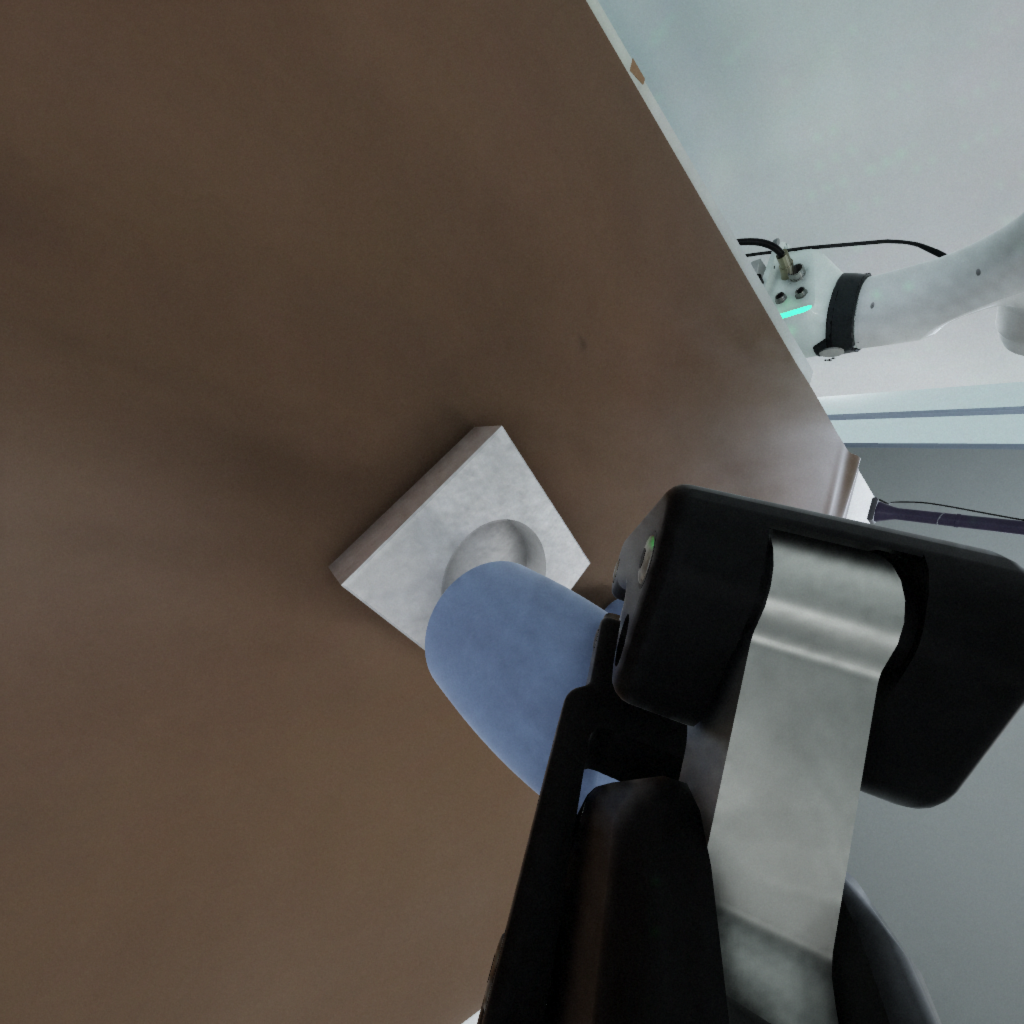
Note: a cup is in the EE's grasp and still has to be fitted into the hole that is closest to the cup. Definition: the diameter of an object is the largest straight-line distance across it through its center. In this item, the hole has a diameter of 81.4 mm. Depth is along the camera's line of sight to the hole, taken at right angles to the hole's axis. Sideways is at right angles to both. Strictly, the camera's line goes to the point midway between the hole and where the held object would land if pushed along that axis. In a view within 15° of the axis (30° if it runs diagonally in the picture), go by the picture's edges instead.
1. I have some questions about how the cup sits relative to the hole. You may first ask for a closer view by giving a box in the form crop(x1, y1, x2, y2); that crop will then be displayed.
crop(230, 420, 620, 810)
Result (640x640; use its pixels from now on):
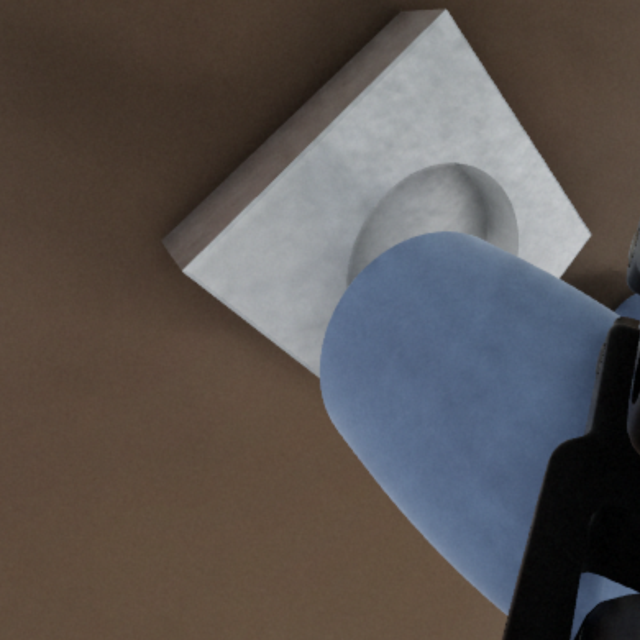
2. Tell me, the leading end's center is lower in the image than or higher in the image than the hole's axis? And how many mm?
25.7 mm lower
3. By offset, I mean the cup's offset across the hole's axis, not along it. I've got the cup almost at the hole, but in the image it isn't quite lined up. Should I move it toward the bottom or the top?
top
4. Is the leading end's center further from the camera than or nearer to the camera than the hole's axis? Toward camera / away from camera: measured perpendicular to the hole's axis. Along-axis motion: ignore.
nearer
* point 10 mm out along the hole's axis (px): [456, 272]
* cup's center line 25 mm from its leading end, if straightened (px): [478, 379]
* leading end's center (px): [432, 345]
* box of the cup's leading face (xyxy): [318, 231, 526, 460]
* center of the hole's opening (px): [441, 264]
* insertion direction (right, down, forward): [-0.59, -0.16, 0.79]
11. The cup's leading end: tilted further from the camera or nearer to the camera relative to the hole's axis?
further
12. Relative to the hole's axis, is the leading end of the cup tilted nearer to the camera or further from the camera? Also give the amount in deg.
7 deg further
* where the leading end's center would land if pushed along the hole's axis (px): [388, 312]
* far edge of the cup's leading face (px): [507, 389]
